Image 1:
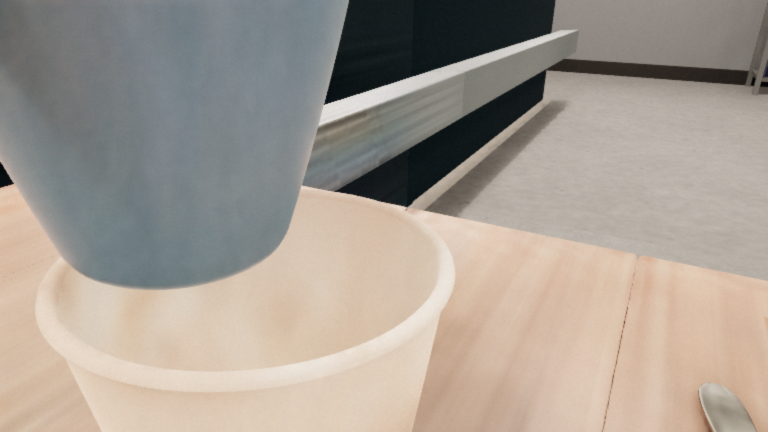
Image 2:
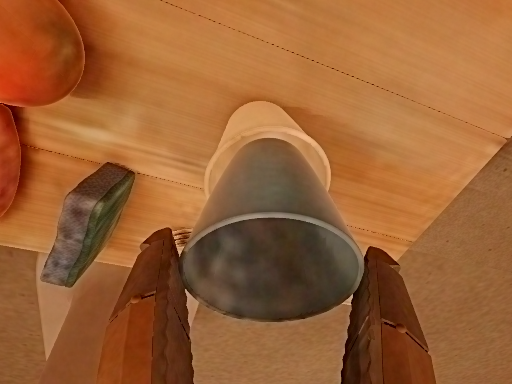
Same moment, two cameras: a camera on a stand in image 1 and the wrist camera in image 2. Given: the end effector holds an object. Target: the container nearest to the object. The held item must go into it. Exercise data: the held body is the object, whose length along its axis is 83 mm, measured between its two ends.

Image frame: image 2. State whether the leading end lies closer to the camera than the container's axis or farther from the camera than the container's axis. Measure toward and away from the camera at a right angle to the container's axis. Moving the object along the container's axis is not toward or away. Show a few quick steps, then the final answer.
Image 2: leading end at (268, 168), container at (268, 187)
Image 1: leading end at (181, 231), container at (259, 252)
Let g be the gap along the axis, d the offset away from image 2's camera, and s the offset to the right in image 2
s ≈ 2.5 mm
In image 2 it looks -11.9 mm out along the axis: 0.59 g + 0.81 d - 0.01 s = -11.9
In image 1 it looks 6.6 mm out along the axis: 0.9 g - 0.09 d + 0.43 s = 6.6
Solving: g = 4.4 mm, d = -17.8 mm
=> Closer
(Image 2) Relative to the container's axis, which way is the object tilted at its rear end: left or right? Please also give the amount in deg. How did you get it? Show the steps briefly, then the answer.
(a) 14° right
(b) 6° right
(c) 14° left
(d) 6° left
Leading end at (268, 168)
50 mm back along its center line: (269, 225)
If it were straight, that would be at (278, 219)
The difference has a component of 9.9 px left
At about 1.92 px/mm, that's 9.9 / 1.92 = 5.2 mm
Its rear end leans asin(5.2 / 50) = 6° that way, so its leading end points right
=> d
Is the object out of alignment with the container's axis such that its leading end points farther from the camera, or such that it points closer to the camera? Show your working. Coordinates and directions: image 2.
If it were straight, the object would be seen about 32° from end-on
It's seen about 36° from end-on
Its rear end leans 36 - 32 = 4° farther from the camera, so its leading end points closer to the camera
=> Closer
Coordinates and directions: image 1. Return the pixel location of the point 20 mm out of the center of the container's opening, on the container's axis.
(252, 170)
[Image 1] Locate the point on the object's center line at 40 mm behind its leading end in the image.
(160, 54)
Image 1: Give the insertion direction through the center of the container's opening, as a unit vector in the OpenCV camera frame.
[-0.02, 0.92, 0.39]
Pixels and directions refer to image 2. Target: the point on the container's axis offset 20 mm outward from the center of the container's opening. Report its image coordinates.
(271, 205)
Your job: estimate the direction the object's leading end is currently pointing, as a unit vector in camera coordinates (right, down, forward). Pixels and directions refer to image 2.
[0.02, -0.65, 0.76]
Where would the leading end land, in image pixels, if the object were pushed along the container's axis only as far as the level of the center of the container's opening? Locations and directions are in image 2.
(267, 165)
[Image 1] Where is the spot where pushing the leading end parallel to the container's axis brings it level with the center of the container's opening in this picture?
(183, 248)
